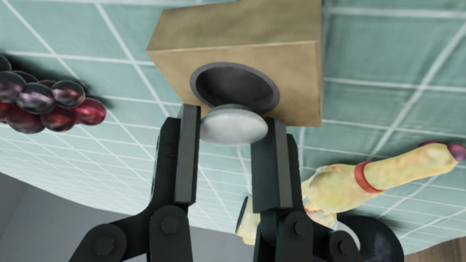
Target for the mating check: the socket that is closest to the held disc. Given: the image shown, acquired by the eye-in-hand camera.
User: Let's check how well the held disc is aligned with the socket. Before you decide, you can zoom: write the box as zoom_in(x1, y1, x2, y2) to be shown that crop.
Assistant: zoom_in(160, 30, 320, 190)
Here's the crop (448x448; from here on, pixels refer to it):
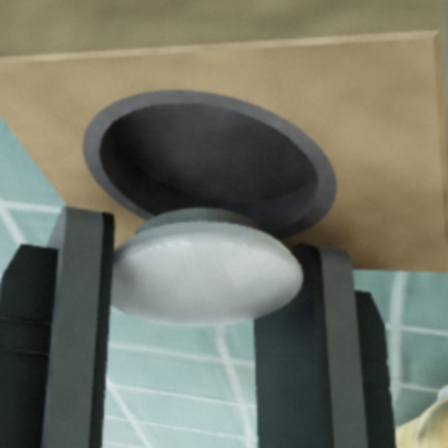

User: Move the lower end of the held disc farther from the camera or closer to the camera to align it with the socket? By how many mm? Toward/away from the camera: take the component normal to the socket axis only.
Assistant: 5.8 mm closer

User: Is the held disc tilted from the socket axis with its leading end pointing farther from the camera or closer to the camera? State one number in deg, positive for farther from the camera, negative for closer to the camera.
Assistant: 0

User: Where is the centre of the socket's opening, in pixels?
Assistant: (207, 176)

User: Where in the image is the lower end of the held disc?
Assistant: (199, 240)

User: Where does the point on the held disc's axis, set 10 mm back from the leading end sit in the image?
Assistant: (200, 302)

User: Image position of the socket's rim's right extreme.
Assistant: (315, 201)

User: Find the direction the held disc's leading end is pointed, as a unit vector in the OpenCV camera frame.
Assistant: [-0.02, -0.91, 0.42]

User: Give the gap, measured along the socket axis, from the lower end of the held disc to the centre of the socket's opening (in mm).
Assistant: 7.5

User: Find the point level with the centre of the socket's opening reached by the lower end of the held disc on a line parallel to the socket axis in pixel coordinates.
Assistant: (208, 198)

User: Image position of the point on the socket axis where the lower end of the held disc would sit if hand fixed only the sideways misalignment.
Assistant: (197, 219)
